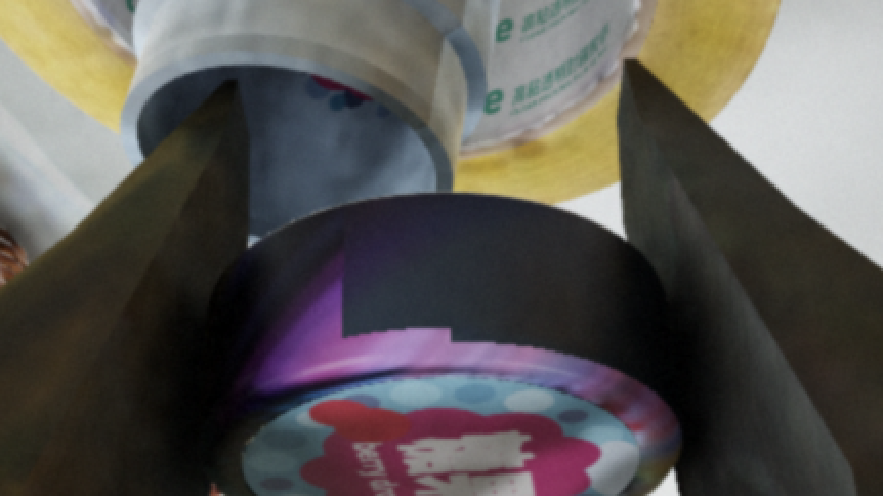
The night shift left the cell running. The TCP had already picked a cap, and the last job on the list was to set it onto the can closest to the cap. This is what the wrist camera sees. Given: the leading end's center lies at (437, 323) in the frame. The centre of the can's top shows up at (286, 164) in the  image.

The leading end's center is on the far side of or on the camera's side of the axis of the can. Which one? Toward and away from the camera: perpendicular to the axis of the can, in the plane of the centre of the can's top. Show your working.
Leading end at (437, 323), can at (286, 164)
Gap along the axis ≈ 18.9 mm
Pushed straight on, it lands at (459, 182)
Its miss has a component of 17.1 px towards the camera
Scale that way ≈ 4.84 px/mm
Offset = 17.1 / 4.84 = 3.5 mm
Answer: Camera's side

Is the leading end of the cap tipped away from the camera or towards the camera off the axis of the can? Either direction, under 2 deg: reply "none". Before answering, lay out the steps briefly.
Leading end at (437, 323)
10 mm back along its center line: (439, 406)
If it were straight, that would be at (424, 407)
The difference has a component of 2.2 px towards the camera
At about 4.14 px/mm, that's 2.2 / 4.14 = 0.5 mm
Its rear end leans asin(0.5 / 10) = 3° that way, so its leading end points away from the camera
Answer: Away

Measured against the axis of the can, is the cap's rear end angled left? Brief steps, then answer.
Leading end at (437, 323)
10 mm back along its center line: (439, 406)
If it were straight, that would be at (424, 407)
The difference has a component of 14.6 px right
At about 9.55 px/mm, that's 14.6 / 9.55 = 1.5 mm
Its rear end leans asin(1.5 / 10) = 9° that way, so its leading end points left
Answer: No

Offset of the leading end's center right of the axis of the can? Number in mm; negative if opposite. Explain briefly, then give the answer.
Leading end at (437, 323), can at (286, 164)
Gap along the axis ≈ 18.9 mm
Pushed straight on, it lands at (459, 182)
Its miss has a component of 172.7 px right
Scale that way ≈ 8.51 px/mm
Offset = 172.7 / 8.51 = 20.3 mm
Answer: 20.3
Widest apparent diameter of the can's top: 339 px
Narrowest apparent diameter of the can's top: 190 px
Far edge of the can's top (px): (277, 251)
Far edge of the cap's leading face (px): (406, 424)
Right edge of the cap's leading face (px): (655, 337)
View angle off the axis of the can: 56 deg
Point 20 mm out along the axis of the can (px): (250, 310)
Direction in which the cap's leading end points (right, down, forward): [-0.02, -0.82, 0.57]
